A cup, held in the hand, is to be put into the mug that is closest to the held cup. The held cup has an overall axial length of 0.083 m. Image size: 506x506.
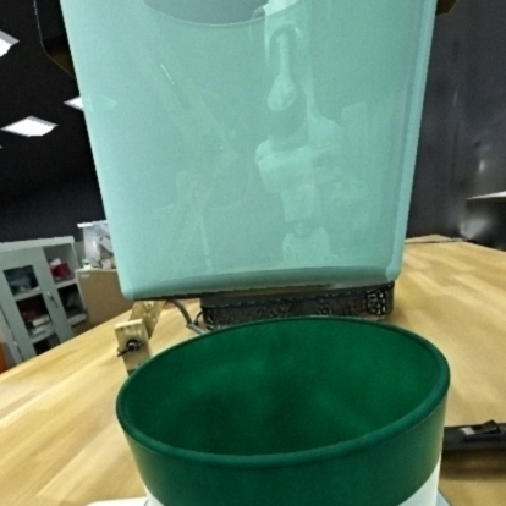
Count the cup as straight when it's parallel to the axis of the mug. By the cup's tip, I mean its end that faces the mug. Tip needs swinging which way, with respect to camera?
Away from the camera.

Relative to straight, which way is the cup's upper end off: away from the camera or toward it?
Its upper end is off away from the camera.

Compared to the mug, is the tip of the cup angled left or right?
Left.

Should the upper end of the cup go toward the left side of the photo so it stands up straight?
Yes

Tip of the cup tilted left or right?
Left
